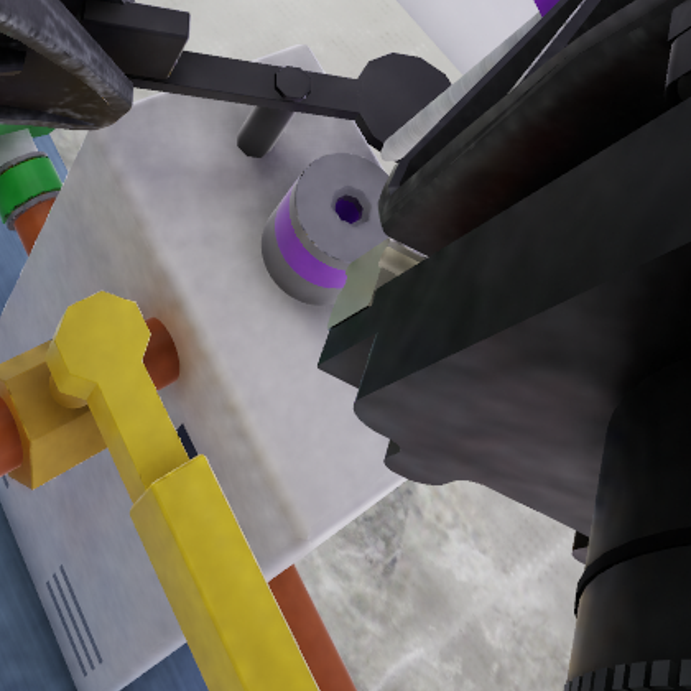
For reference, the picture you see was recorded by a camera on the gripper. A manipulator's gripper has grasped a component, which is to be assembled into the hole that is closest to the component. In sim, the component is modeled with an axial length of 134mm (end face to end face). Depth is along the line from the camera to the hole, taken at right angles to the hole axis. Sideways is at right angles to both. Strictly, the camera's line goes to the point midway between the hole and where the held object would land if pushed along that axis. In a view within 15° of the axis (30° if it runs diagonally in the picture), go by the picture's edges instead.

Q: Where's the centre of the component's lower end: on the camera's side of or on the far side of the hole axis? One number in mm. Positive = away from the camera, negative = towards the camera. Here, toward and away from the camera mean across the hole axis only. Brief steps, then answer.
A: Lower end at (385, 156), hole at (351, 206)
Gap along the axis ≈ 31.1 mm
Pushed straight in, it lands at (332, 220)
Its miss has a component of 22.7 px towards the camera
Scale that way ≈ 3.71 px/mm
Offset = 22.7 / 3.71 = 6.1 mm
Answer: -6.1
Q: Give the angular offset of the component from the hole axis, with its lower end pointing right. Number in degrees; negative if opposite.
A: -7
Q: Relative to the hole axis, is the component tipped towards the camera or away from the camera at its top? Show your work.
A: If it were straight, the component would be seen about 37° from end-on
It's seen about 36° from end-on
Its top leans 37 - 36 = 1° towards the camera, so its lower end points away from the camera
Answer: towards
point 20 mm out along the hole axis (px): (384, 166)
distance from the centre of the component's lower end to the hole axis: 6.2 mm
